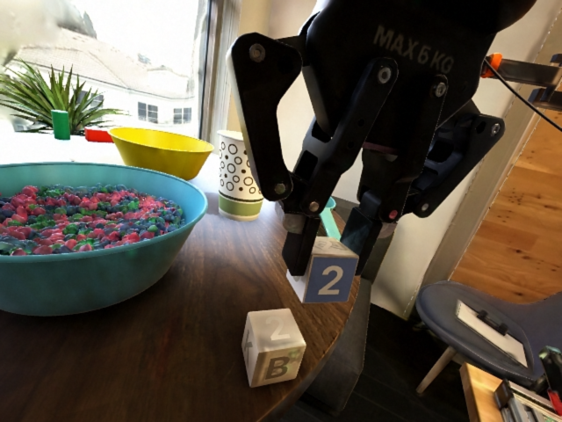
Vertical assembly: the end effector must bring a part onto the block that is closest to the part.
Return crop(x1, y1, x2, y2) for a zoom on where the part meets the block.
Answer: crop(210, 180, 420, 390)
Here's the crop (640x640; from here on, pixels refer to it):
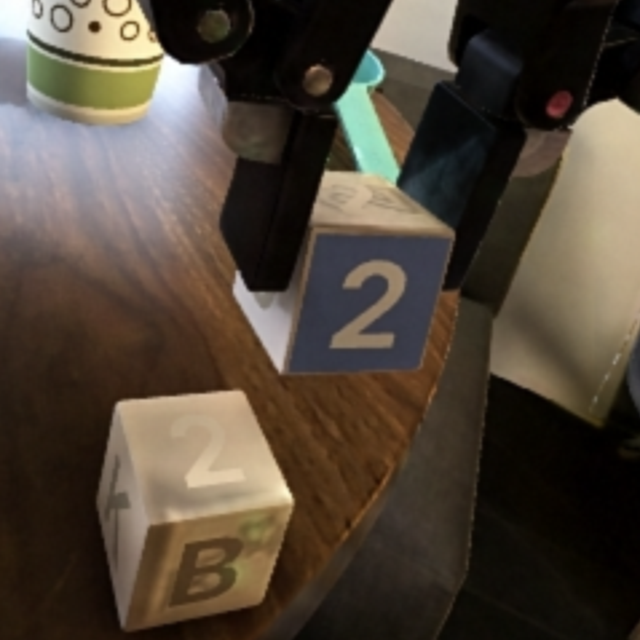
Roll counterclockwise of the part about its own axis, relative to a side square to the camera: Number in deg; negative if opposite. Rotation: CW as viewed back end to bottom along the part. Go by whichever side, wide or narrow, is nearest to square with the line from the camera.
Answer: 31
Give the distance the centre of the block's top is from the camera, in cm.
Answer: 16.5 cm
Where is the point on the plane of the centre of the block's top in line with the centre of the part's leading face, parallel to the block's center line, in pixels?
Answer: (291, 423)
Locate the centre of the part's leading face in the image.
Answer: (320, 331)
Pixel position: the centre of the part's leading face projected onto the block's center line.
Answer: (227, 349)
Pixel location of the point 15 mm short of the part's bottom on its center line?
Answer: (335, 263)
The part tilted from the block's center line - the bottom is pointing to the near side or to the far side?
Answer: Near side
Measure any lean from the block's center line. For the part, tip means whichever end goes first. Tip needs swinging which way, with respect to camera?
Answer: Away from the camera.
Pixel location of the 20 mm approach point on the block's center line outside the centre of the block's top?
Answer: (222, 369)
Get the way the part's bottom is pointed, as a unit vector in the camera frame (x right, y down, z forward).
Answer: [-0.16, 0.96, 0.23]
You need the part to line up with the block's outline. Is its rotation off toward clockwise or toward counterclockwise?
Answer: It's off toward clockwise.
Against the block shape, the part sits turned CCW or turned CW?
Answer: CW
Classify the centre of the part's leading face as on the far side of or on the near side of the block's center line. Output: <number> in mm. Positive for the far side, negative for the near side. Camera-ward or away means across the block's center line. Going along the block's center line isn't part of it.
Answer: 14.7
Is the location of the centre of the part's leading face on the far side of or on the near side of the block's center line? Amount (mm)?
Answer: 14.7 mm to the far side
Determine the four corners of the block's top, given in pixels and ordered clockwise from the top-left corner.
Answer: (114, 398), (244, 387), (297, 502), (147, 526)
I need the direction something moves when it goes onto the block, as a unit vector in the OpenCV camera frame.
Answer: [-0.20, 0.91, 0.35]
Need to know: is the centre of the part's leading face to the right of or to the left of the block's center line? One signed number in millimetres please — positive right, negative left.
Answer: 16.3
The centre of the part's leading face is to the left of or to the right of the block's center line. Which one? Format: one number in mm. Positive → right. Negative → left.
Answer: 16.3
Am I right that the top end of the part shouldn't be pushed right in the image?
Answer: No
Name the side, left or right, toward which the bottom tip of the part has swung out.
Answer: right
